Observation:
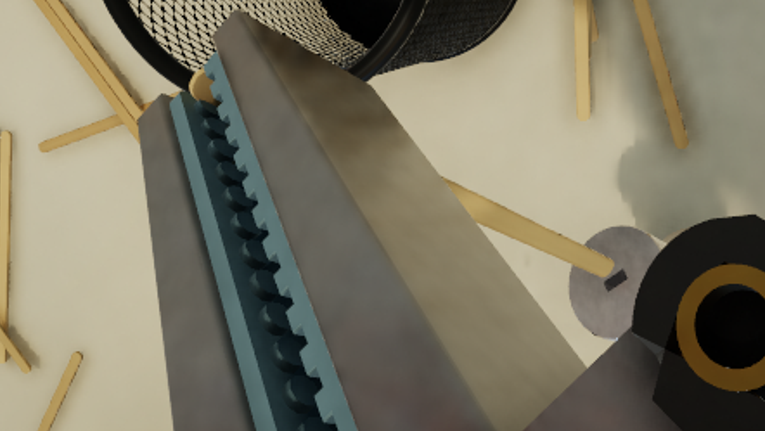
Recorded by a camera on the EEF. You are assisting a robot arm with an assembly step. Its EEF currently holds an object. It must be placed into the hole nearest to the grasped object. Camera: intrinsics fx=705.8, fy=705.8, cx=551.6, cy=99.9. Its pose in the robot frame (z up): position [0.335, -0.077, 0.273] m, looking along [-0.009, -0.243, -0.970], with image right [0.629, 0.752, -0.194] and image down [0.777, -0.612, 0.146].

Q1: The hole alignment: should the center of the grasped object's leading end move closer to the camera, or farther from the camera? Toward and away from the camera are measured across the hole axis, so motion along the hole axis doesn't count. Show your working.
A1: Leading end at [609, 269], hole at [615, 280]
Gap along the axis ≈ 13.7 mm
Pushed straight in, it lands at [636, 280]
Its miss has a component of 19.7 px closer to the camera
Scale that way ≈ 3.43 px/mm
Offset = 19.7 / 3.43 = 5.7 mm
Answer: farther
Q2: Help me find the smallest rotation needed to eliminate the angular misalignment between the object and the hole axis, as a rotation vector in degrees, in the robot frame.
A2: [2, -1, 1]
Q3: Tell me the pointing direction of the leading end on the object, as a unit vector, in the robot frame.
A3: [0.62, -0.04, -0.78]
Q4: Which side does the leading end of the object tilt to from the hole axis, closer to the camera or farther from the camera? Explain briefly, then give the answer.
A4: If it were straight, the object would be seen about 32° from end-on
It's seen about 30° from end-on
Its tail end leans 32 - 30 = 2° closer to the camera, so its leading end points farther from the camera
Answer: farther
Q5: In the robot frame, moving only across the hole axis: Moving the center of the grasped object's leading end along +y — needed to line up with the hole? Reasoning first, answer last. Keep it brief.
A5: Move down in the image ≈ 1.9 mm, along [0.47, -0.79, 0.39]
Move farther from the camera ≈ 5.8 mm, along [-0.61, -0.61, -0.51]
y: 1.9 × -0.79 + 5.8 × -0.61 = -5.0 mm
Answer: no
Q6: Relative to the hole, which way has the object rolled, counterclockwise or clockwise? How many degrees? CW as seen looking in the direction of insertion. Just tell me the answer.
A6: counterclockwise, 25 deg
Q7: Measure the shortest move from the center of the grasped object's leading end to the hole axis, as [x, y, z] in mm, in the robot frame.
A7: [-2.6, -5.0, -2.2]
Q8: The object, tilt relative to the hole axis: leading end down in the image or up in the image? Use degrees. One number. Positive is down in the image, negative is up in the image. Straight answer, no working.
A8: 1
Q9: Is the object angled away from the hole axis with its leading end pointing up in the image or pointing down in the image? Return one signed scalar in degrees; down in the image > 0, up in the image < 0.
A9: 1
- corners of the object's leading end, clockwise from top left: [613, 260], [616, 262], [606, 279], [602, 276]
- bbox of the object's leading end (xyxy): [602, 260, 616, 279]
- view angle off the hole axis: 31 deg
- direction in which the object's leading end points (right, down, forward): [0.52, 0.39, 0.76]
